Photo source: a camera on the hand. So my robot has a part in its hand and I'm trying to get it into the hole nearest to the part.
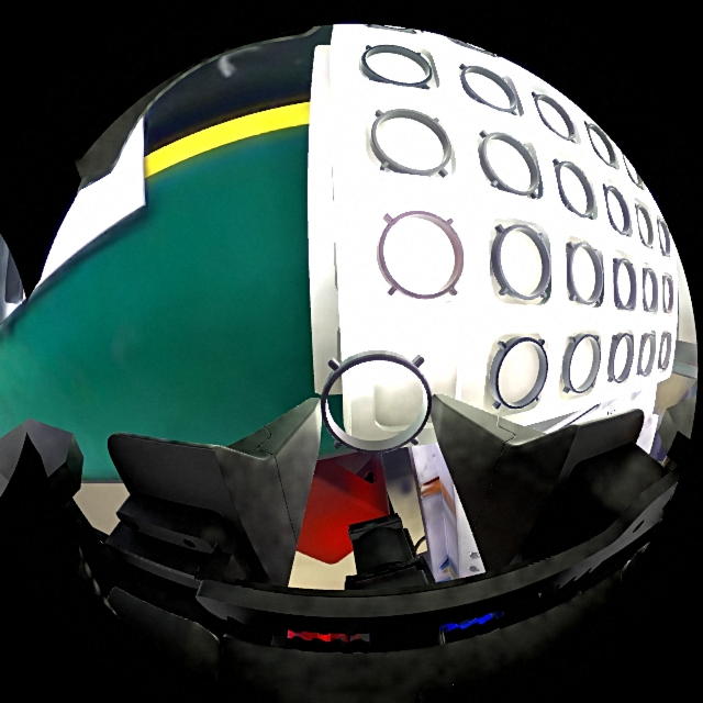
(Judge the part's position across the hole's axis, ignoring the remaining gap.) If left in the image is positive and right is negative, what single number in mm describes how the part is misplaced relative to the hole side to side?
+27.9 mm
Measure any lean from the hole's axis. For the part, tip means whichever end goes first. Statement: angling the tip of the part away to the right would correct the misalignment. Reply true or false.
false
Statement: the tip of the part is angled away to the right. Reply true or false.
true
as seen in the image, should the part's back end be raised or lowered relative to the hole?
it should be raised.
